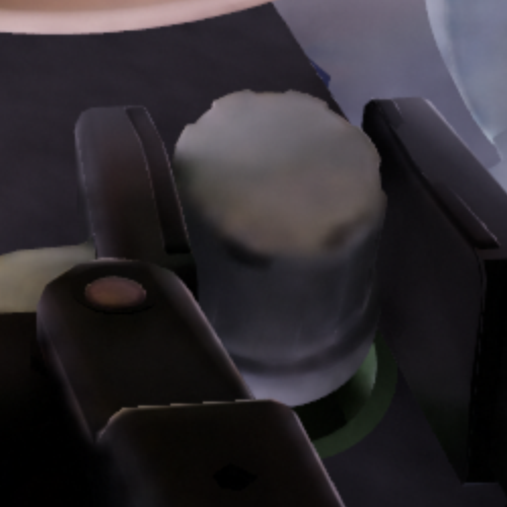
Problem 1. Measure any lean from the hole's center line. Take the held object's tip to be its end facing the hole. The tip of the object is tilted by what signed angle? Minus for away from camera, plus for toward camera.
-16°
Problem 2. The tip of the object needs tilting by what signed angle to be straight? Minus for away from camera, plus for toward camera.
+16°
